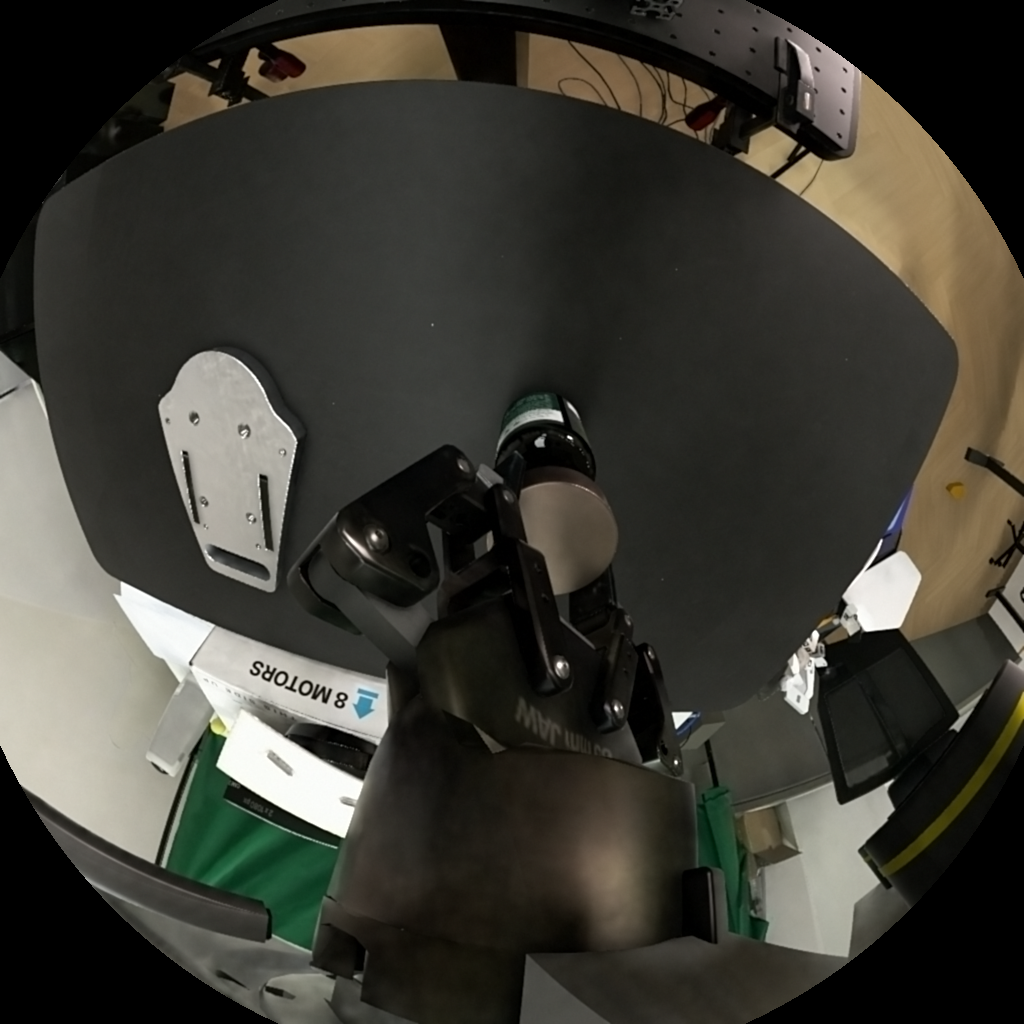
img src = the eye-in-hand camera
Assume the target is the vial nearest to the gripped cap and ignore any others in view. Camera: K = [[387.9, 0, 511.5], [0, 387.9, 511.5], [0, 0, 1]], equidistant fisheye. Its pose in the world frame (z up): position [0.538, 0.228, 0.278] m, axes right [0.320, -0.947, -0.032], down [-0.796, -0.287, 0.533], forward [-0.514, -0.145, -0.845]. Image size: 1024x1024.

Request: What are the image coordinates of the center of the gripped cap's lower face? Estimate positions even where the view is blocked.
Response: [550, 522]

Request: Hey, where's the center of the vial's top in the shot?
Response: [547, 495]

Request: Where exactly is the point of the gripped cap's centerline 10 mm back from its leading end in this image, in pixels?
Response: [551, 534]

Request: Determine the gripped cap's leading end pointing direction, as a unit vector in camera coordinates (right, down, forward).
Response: [0.03, -0.45, 0.89]

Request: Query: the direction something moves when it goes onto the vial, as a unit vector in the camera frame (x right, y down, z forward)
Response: [0.03, -0.53, 0.85]

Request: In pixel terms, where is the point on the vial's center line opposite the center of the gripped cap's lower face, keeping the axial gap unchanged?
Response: [551, 542]

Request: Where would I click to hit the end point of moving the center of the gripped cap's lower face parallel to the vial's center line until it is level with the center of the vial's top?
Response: [545, 478]

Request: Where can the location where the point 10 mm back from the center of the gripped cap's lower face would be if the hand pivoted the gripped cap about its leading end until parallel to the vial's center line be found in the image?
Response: [551, 536]

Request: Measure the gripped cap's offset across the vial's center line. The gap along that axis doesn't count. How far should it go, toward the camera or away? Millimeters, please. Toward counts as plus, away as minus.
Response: -11.1 mm

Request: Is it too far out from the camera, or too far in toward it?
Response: Too far in toward the camera, 11.1 mm.

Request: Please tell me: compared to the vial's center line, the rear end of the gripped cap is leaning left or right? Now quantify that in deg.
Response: 1° right

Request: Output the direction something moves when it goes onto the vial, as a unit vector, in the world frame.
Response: [0.00, 0.00, -1.00]

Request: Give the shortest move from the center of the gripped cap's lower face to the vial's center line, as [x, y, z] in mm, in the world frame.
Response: [-9.9, -4.9, 0.0]

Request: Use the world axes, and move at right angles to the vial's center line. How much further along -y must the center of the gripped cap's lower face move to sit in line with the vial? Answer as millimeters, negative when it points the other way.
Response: 4.9

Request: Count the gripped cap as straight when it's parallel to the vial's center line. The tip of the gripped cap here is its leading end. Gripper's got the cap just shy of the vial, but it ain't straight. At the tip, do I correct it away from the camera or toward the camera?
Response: Toward

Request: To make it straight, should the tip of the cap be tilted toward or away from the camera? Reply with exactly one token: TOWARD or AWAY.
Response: TOWARD
